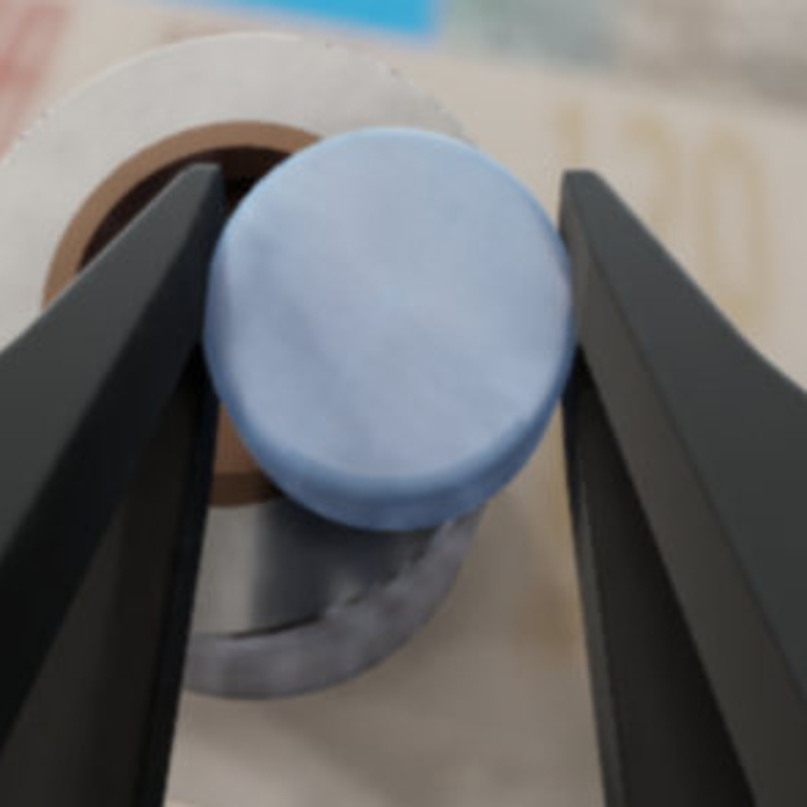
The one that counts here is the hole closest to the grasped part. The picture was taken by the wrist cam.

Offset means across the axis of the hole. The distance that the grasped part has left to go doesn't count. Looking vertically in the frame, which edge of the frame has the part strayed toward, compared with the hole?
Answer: The bottom edge

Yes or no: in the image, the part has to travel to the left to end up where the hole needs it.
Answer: Yes

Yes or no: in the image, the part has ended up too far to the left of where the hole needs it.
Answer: No

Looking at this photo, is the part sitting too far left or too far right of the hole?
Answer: It's sitting too far right.
